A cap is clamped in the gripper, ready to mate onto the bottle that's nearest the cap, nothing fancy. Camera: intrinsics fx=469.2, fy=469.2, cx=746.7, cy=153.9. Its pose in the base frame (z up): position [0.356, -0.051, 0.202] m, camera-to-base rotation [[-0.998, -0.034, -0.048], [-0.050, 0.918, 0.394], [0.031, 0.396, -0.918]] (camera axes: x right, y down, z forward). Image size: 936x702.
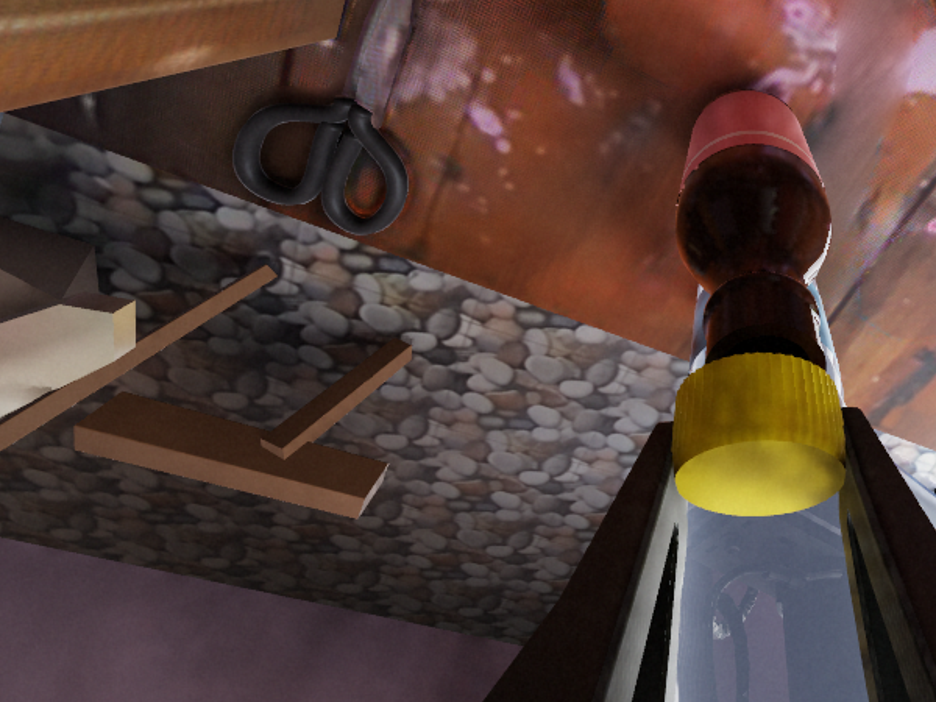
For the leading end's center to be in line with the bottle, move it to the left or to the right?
right
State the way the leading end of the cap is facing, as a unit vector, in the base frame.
[0.01, -0.19, -0.98]
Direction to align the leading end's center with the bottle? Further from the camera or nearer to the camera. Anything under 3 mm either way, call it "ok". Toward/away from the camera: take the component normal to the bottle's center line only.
ok
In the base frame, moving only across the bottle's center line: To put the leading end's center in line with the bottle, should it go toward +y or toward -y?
-y
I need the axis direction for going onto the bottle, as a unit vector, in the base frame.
[0.00, 0.00, -1.00]
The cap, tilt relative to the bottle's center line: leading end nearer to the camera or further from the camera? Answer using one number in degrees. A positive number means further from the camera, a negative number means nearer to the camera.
-11
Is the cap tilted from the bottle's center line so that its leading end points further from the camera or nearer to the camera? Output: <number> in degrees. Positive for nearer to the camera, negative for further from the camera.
11
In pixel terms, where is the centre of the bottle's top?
(765, 371)
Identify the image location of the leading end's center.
(757, 399)
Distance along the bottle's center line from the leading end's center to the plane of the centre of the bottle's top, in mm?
6.2 mm
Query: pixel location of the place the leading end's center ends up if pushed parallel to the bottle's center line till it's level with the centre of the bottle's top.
(755, 373)
